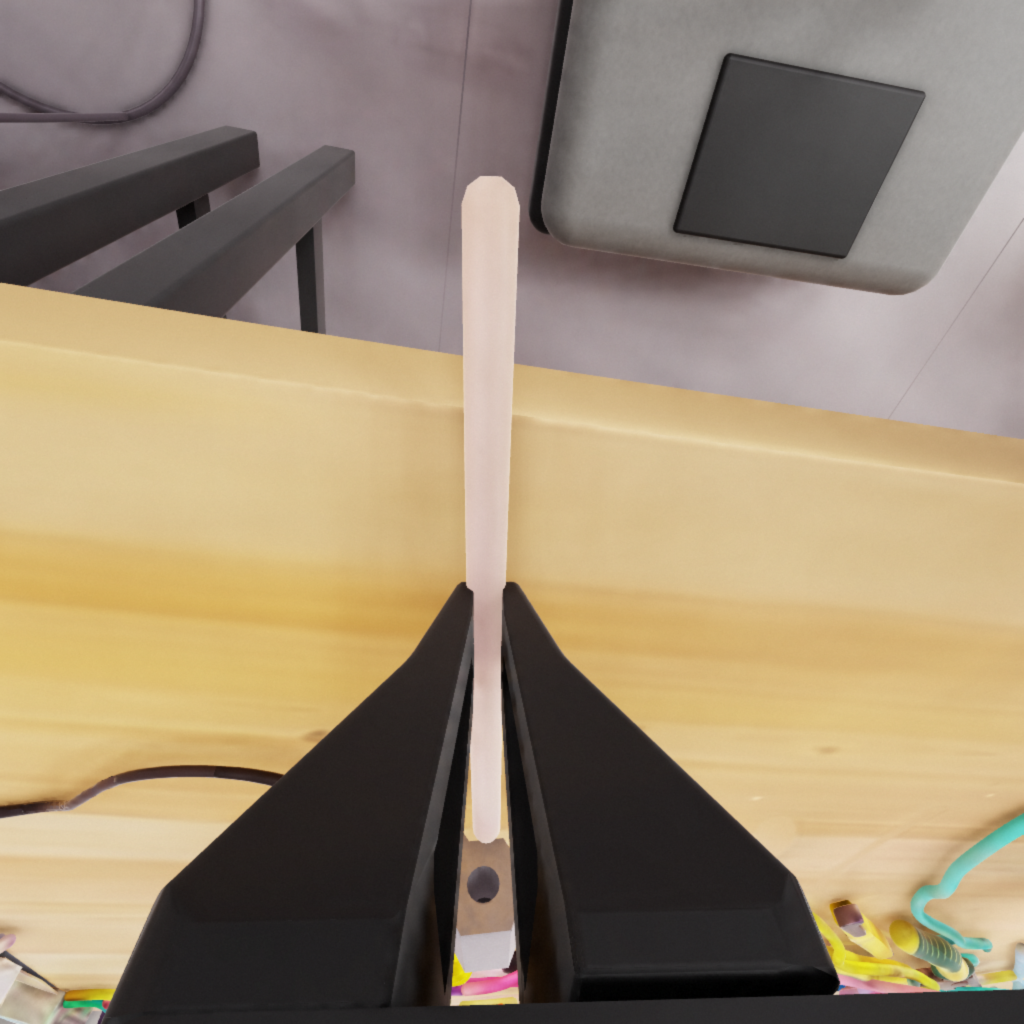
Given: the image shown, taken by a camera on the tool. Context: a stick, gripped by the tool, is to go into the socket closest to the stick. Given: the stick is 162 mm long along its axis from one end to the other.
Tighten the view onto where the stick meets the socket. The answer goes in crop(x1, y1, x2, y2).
crop(410, 780, 560, 930)
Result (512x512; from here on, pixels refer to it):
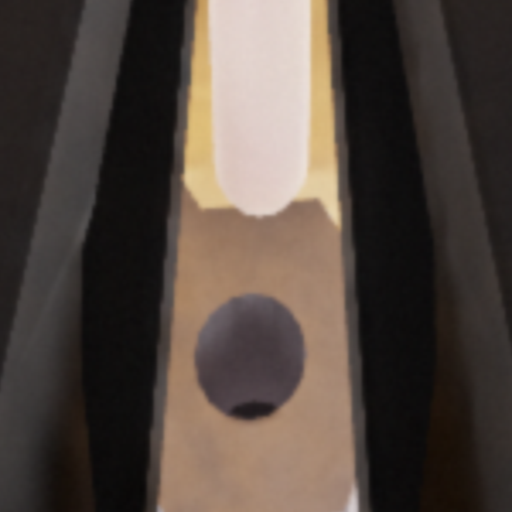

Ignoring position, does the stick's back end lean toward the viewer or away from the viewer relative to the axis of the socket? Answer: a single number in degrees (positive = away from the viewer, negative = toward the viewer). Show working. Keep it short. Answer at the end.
If it were straight, the stick would be seen about 21° from end-on
It's seen about 27° from end-on
Its back end leans 27 - 21 = 6° away from the viewer, so its leading end points toward the viewer
=> 6

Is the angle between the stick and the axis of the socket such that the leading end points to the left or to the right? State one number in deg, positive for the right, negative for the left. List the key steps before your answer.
Leading end at (261, 185)
20 mm back along its center line: (262, 51)
If it were straight, that would be at (259, 80)
The difference has a component of 3.4 px to the right
At about 12.84 px/mm, that's 3.4 / 12.84 = 0.3 mm
Its back end leans asin(0.3 / 20) = 1° that way, so its leading end points to the left
=> -1

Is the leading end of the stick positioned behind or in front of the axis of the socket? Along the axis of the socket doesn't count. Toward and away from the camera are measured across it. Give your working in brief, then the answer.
Leading end at (261, 185), socket at (250, 355)
Gap along the axis ≈ 13.5 mm
Pushed straight in, it lands at (262, 246)
Its miss has a component of 107.9 px away from the viewer
Scale that way ≈ 12.94 px/mm
Offset = 107.9 / 12.94 = 8.3 mm
=> behind

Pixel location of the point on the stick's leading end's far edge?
(260, 146)

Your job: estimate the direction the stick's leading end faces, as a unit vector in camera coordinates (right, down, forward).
[-0.03, 0.84, 0.54]
